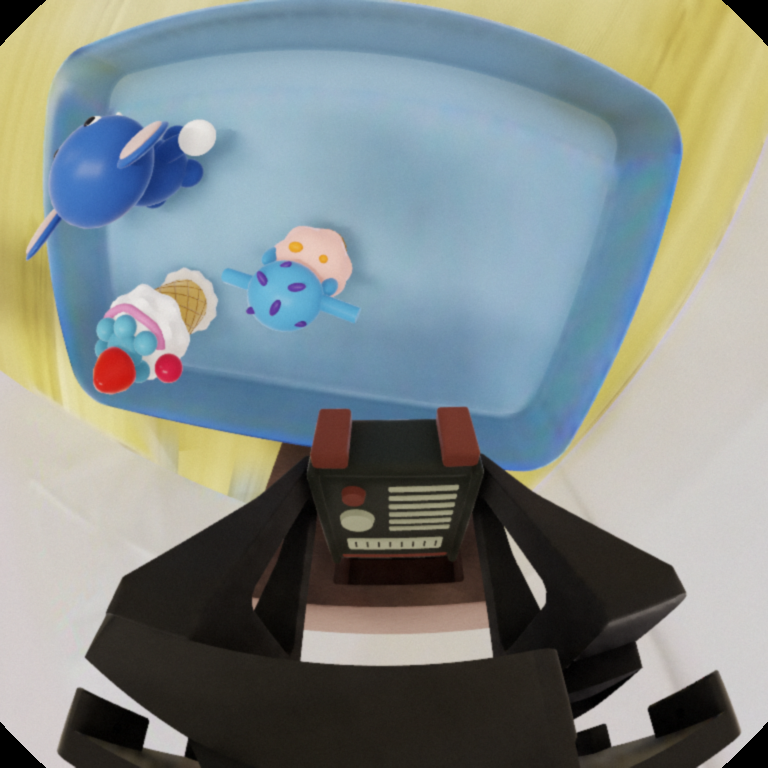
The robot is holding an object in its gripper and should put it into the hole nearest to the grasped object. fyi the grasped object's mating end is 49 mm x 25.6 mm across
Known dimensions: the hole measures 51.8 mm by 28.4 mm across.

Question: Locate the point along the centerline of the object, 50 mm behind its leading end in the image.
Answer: (394, 461)

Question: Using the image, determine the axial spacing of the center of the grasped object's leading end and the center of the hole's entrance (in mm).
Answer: 4.0 mm

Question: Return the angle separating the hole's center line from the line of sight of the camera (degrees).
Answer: 30 degrees

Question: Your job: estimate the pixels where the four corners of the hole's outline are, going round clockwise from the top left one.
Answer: (340, 527), (457, 524), (464, 581), (332, 584)

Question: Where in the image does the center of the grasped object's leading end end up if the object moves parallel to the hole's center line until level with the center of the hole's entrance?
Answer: (394, 543)

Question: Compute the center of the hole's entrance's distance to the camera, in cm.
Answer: 15.1 cm

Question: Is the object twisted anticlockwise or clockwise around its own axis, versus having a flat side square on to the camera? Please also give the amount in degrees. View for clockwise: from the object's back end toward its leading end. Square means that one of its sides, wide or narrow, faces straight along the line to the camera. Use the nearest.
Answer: Anticlockwise, 1 degree

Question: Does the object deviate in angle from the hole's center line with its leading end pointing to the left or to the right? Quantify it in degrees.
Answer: Left, 3 degrees

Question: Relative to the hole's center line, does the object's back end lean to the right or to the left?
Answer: Right

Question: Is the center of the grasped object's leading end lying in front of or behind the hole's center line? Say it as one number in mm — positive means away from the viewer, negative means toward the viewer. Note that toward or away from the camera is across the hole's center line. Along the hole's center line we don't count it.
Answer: +5.8

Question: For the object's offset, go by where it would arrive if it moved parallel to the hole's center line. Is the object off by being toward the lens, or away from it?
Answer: Away from the lens, 5.8 mm.

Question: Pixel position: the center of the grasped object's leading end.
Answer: (394, 538)

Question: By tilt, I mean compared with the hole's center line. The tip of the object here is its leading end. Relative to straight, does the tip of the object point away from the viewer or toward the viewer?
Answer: away

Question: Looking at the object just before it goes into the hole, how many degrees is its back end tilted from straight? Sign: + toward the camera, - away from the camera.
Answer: +4°

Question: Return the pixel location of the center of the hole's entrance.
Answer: (398, 554)

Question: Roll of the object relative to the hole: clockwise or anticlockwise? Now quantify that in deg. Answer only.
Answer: Anticlockwise, 1 degree

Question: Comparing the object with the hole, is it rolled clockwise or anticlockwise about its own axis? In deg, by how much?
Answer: Anticlockwise, 1 degree

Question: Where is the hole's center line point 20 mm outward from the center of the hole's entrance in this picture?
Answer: (395, 529)

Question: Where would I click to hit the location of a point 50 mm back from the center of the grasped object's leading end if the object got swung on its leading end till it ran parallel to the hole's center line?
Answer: (385, 454)

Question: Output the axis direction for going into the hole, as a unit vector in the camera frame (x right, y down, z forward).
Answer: [0.08, 0.84, 0.54]
